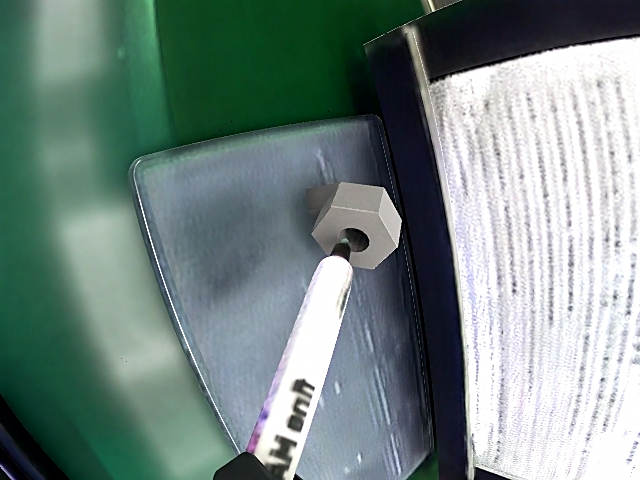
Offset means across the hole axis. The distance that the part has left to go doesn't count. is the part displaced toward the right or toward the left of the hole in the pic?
toward the left

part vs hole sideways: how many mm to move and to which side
4 mm, right

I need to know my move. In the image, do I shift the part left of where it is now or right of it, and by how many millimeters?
Right of it, 4 mm
